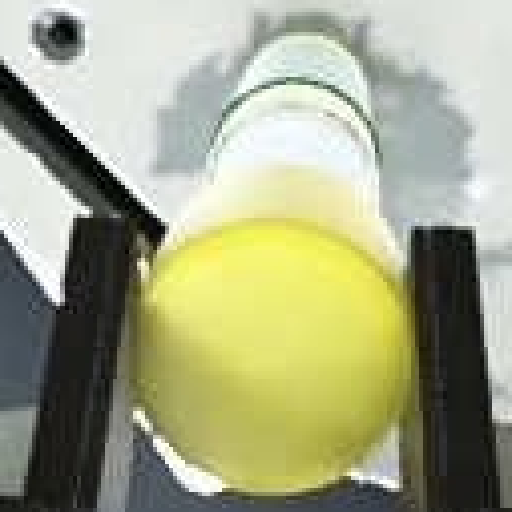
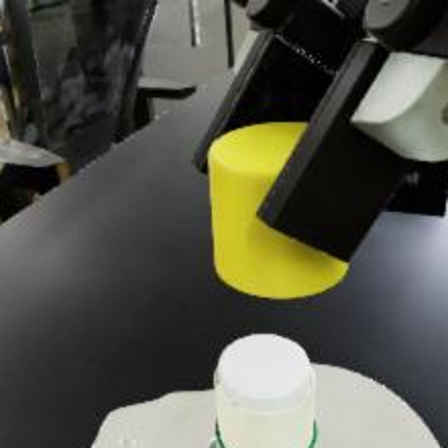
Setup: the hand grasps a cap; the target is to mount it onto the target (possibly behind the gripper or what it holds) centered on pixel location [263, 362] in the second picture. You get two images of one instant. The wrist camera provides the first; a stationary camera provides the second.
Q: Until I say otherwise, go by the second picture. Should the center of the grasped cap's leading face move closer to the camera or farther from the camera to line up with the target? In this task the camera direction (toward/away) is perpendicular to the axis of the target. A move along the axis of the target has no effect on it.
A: Closer
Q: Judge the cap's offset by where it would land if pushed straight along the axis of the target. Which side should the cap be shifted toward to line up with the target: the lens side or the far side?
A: the lens side
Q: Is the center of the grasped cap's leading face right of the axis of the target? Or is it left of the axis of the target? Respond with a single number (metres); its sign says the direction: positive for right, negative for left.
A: 0.005
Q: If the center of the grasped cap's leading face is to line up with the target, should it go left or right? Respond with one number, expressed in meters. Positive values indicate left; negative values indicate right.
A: 0.005
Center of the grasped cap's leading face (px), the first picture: (280, 283)
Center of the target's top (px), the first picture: (290, 194)
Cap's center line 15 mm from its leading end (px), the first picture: (275, 320)
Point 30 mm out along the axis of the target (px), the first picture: (283, 244)
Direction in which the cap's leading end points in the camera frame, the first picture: [0.03, -0.24, 0.97]
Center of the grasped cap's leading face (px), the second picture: (280, 261)
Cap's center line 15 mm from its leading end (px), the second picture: (280, 204)
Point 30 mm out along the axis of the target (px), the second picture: (261, 268)
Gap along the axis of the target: 0.031 m
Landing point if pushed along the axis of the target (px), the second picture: (280, 357)
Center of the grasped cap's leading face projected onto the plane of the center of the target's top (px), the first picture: (287, 226)
